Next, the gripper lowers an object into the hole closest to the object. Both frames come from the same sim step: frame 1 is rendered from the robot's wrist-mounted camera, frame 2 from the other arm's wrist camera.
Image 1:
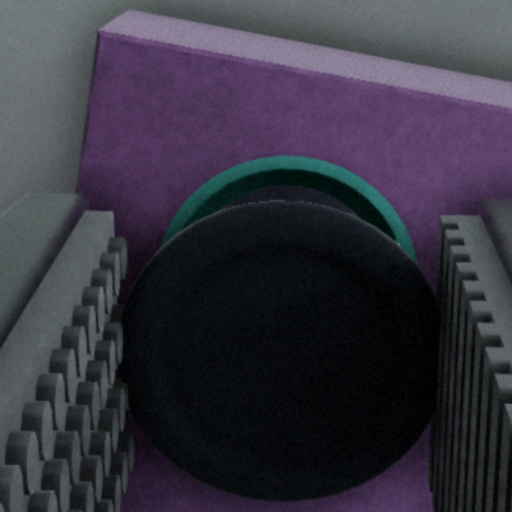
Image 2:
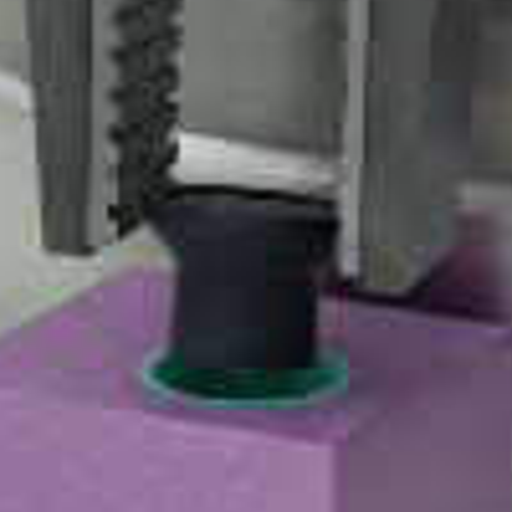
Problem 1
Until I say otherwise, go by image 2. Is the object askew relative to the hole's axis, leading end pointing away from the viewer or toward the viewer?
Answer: toward
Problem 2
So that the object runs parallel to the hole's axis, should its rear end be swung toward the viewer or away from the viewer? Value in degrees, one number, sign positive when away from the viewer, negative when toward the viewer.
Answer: -8
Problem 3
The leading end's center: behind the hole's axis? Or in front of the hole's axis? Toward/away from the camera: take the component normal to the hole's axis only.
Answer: in front
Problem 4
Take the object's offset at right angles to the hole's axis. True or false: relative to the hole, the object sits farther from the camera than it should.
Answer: False
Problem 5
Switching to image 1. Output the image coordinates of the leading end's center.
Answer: (287, 274)
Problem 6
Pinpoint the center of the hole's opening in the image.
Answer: (287, 286)
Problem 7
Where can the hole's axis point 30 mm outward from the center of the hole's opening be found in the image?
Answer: (287, 402)
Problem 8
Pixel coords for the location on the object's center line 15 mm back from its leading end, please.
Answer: (282, 353)
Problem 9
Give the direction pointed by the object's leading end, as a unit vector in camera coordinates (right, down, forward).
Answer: [0.00, -0.45, 0.89]
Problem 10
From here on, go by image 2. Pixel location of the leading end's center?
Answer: (241, 358)
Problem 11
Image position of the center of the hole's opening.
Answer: (246, 372)
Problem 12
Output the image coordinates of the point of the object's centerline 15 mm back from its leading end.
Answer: (251, 219)
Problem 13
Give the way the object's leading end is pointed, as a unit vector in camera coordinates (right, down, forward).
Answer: [-0.10, 0.96, 0.27]
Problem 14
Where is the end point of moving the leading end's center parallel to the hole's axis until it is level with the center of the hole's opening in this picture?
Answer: (241, 376)
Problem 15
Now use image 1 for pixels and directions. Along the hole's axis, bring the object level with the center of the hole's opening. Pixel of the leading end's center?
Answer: (287, 268)
